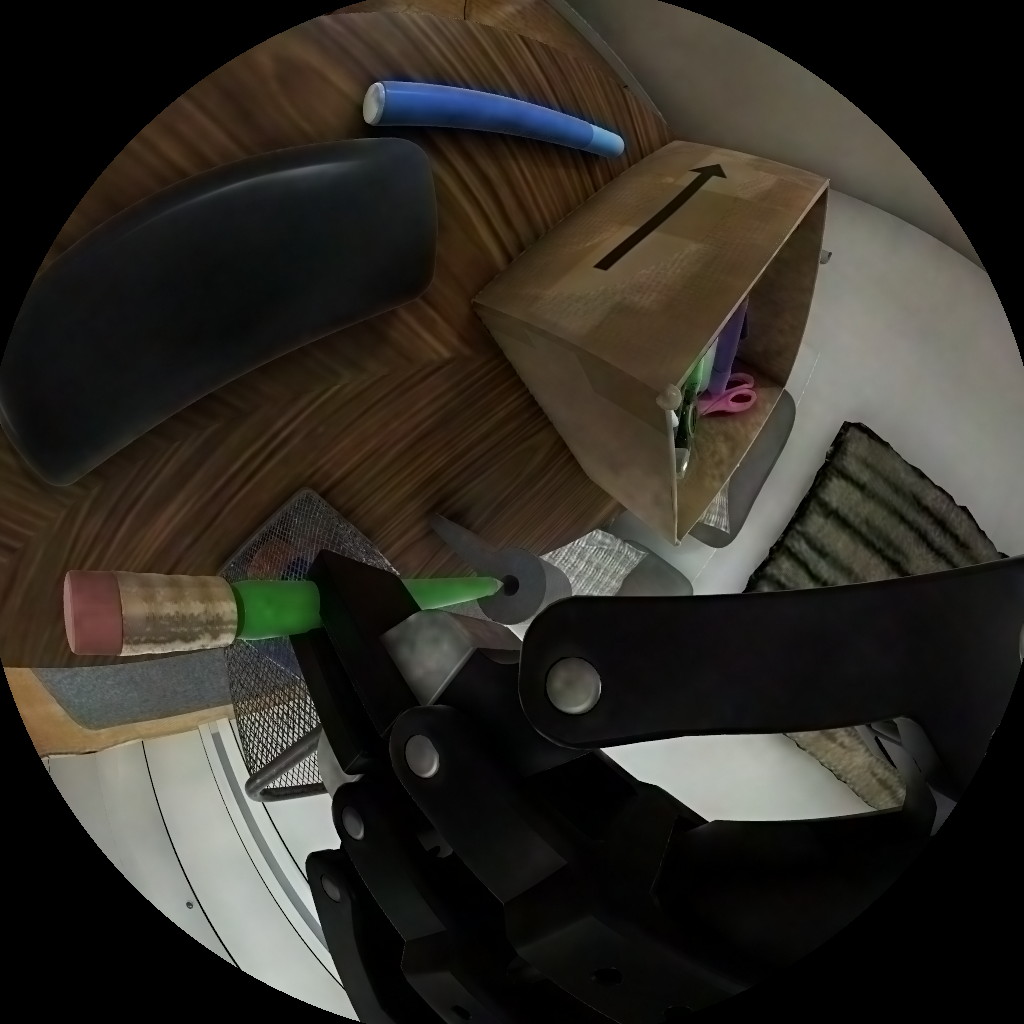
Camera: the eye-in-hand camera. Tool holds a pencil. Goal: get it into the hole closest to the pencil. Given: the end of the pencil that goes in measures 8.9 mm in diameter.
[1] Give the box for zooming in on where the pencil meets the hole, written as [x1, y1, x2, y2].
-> [460, 550, 560, 650]
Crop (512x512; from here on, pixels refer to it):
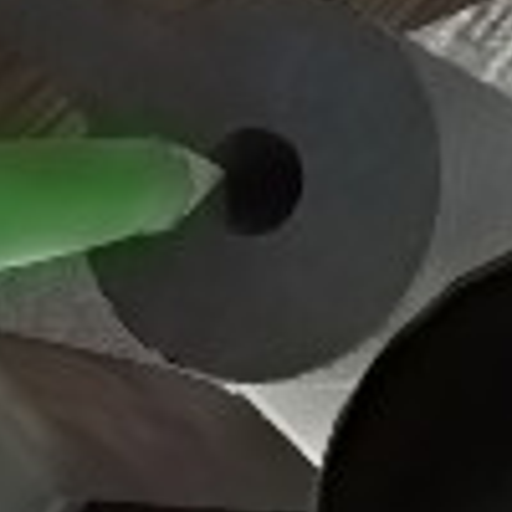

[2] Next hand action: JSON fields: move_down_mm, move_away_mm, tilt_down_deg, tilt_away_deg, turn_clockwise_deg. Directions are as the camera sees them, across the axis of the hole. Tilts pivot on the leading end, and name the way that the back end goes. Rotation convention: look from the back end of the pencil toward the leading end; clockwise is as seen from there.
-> {"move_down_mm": -0.2, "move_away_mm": -2.8, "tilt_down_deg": -6, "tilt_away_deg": 12, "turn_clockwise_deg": 0}
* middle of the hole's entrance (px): (251, 181)
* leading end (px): (217, 173)
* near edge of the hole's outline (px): (300, 196)
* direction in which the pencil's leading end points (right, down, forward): [0.23, 0.15, 0.96]
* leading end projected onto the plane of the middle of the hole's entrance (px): (227, 176)
